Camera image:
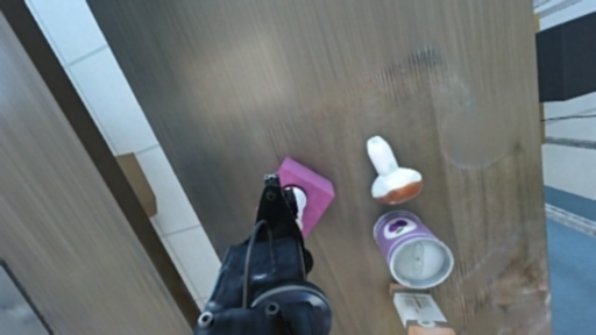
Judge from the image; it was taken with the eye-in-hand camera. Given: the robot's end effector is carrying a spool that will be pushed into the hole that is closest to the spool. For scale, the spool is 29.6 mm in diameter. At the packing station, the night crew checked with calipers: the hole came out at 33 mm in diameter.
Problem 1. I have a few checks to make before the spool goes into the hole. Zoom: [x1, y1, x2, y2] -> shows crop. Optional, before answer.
[230, 150, 350, 270]
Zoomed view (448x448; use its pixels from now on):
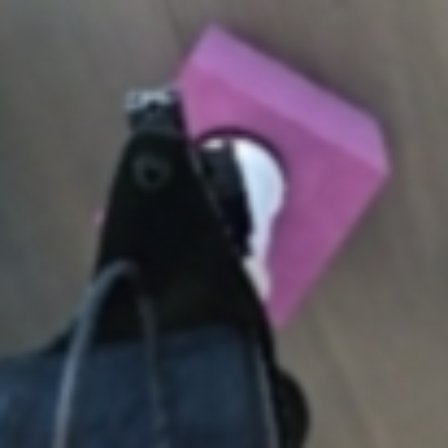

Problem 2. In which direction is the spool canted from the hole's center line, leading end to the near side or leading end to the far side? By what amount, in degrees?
near side, 4 deg

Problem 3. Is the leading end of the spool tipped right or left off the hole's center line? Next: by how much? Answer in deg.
right, 1 deg

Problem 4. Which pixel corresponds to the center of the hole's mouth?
(230,179)

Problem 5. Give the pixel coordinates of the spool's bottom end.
(232,184)

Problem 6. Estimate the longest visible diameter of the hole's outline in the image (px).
112 px

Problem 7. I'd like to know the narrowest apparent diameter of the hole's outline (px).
102 px

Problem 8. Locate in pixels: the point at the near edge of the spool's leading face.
(244,139)

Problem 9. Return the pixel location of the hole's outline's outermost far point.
(218,228)

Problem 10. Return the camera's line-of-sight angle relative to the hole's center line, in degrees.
25 deg

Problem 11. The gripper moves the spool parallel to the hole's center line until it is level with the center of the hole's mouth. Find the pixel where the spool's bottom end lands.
(233,180)

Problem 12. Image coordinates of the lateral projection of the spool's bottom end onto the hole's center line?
(229,183)
